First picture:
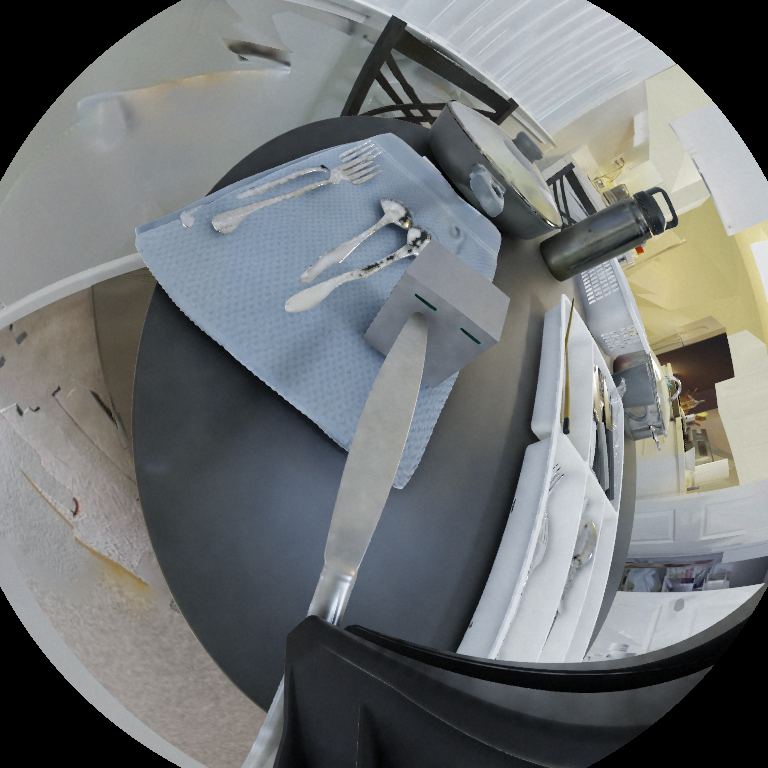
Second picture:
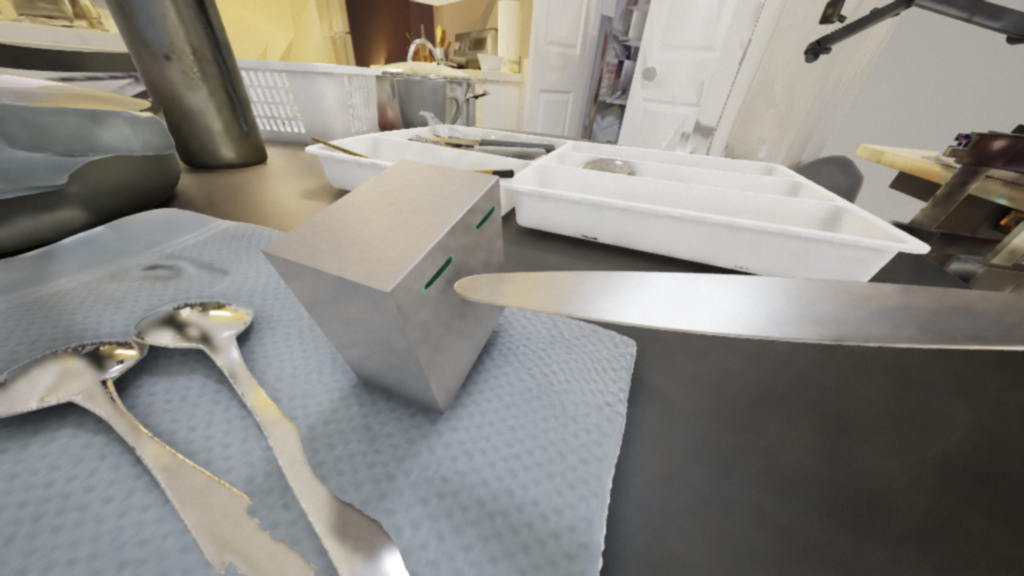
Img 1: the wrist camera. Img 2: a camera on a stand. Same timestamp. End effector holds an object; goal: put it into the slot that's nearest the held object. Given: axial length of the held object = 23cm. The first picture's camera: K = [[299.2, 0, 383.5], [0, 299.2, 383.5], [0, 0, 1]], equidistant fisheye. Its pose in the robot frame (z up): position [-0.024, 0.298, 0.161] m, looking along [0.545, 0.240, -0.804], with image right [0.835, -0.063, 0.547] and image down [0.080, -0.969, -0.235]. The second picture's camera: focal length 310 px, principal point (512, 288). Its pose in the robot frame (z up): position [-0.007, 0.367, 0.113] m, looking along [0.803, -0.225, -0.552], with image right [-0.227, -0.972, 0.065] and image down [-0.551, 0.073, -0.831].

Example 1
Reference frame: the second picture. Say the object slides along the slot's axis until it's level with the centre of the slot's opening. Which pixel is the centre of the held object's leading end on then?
(445, 283)
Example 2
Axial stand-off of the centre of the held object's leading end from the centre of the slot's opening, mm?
2.6 mm
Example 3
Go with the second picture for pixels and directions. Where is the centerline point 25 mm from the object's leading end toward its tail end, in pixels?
(544, 291)
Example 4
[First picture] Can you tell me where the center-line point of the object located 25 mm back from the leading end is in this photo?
(410, 347)
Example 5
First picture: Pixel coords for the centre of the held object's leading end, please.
(421, 313)
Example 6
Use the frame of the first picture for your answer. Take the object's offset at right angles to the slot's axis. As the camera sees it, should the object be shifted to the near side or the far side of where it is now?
the near side
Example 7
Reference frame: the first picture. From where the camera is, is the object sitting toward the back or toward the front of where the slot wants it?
back
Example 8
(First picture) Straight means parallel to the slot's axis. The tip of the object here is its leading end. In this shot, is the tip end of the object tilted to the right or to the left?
It's tilted to the left.
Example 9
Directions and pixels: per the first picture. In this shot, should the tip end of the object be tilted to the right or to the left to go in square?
It should be tilted to the right.
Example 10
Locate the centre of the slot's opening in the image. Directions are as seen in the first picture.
(425, 302)
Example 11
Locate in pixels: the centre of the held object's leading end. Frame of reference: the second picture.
(453, 286)
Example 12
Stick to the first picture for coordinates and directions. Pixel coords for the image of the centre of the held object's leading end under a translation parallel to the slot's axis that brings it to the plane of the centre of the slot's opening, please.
(423, 310)
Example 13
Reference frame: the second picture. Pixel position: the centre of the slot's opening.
(439, 273)
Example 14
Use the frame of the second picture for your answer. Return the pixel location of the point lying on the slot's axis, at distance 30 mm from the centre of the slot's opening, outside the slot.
(550, 305)
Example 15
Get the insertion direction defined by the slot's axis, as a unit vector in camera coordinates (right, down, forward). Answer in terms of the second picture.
[-0.92, -0.26, 0.29]
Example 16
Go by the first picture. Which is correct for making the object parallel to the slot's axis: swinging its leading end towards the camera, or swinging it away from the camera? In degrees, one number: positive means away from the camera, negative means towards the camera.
-9
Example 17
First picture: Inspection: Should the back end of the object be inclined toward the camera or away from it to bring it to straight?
The back end should be inclined 9° away from the camera.
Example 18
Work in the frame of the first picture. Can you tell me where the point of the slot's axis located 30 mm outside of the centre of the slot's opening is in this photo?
(400, 343)
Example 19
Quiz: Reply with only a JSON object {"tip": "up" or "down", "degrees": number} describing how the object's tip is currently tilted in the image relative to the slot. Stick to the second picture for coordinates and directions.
{"tip": "down", "degrees": 12}
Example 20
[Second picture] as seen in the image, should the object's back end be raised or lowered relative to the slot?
it should be lowered.
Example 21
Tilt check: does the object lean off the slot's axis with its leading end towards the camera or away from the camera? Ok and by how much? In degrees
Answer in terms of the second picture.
3° away
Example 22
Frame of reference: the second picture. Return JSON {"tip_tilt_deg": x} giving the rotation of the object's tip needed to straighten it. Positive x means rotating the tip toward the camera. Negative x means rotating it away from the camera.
{"tip_tilt_deg": 3}
